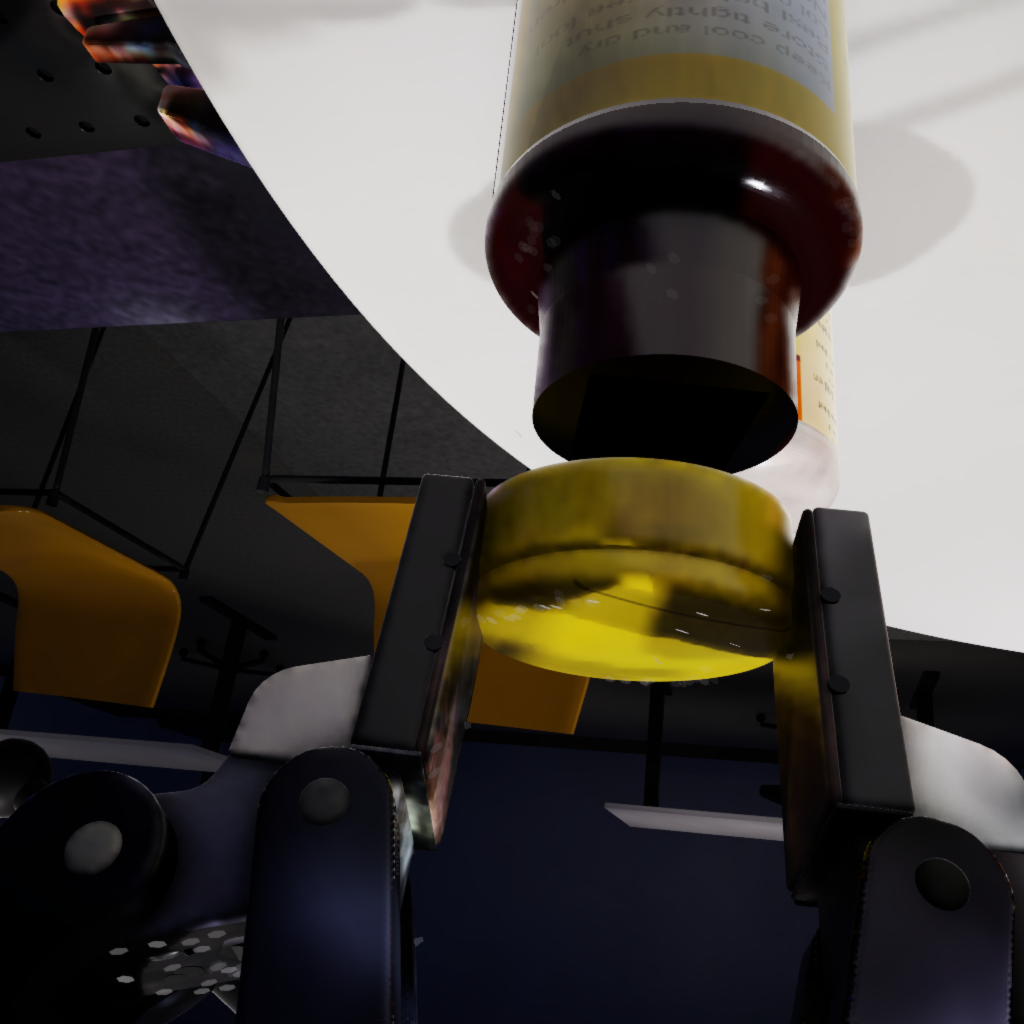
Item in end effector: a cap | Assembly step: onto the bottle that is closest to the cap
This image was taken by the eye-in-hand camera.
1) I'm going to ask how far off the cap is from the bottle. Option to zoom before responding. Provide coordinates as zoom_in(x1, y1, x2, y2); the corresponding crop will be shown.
zoom_in(370, 230, 930, 790)
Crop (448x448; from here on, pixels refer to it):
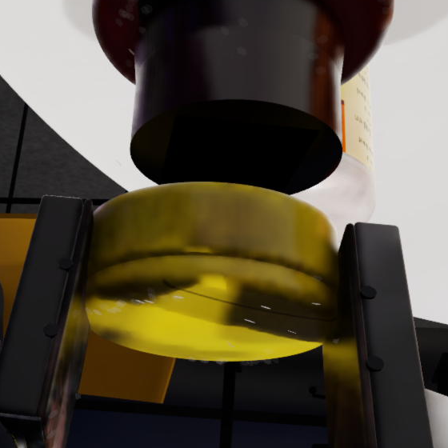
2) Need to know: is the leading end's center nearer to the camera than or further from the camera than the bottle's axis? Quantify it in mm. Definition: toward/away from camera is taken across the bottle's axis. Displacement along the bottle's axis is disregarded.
8.3 mm further
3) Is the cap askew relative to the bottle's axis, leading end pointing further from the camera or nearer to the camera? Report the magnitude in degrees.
1.1° further
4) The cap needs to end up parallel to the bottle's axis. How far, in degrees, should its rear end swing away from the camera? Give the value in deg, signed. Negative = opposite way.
1.1
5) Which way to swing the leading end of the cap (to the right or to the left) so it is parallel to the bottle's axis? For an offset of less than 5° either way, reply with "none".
none
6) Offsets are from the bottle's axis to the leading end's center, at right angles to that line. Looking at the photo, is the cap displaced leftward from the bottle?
Yes
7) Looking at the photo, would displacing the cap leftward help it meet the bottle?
No
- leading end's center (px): [209, 239]
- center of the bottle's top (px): [233, 156]
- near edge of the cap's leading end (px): [209, 181]
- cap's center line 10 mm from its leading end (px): [207, 298]
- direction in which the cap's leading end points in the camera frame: [0.09, -0.91, 0.41]
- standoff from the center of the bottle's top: 10.8 mm
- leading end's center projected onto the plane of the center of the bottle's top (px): [212, 180]
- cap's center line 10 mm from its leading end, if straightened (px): [206, 298]
